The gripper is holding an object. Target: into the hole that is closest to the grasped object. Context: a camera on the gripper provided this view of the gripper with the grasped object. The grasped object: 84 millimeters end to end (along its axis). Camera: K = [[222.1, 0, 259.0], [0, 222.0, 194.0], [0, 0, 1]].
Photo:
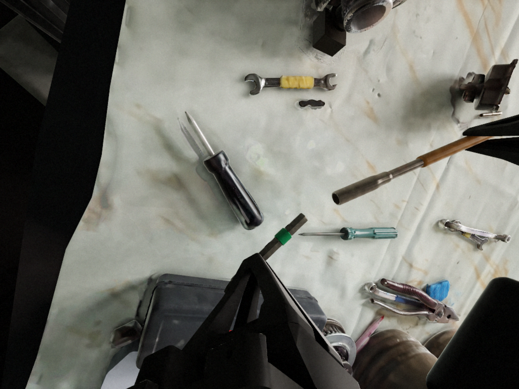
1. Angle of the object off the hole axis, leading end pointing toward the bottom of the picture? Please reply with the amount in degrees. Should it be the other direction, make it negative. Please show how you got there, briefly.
Leading end at [304, 216]
50 mm back along its center line: [258, 260]
If it were straight, that would be at [246, 241]
The difference has a component of 22.2 px toward the bottom of the picture
At about 1.33 px/mm, that's 22.2 / 1.33 = 16.7 mm
Its back end leans asin(16.7 / 50) = 20° that way, so its leading end points toward the top of the picture
Final answer: -20
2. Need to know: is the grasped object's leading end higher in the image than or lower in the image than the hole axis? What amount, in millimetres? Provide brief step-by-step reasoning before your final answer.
Leading end at [304, 216], hole at [335, 198]
Gap along the axis ≈ 31.5 mm
Pushed straight in, it lands at [337, 201]
Its miss has a component of 3.6 px toward the bottom of the picture
Scale that way ≈ 1.22 px/mm
Offset = 3.6 / 1.22 = 3.0 mm
Final answer: 3.0 mm lower
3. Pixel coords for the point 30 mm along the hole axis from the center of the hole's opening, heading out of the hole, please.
[304, 212]
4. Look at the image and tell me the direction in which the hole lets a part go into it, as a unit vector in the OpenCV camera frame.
[0.92, -0.36, 0.17]
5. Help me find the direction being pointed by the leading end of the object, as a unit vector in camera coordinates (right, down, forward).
[0.74, -0.66, 0.15]
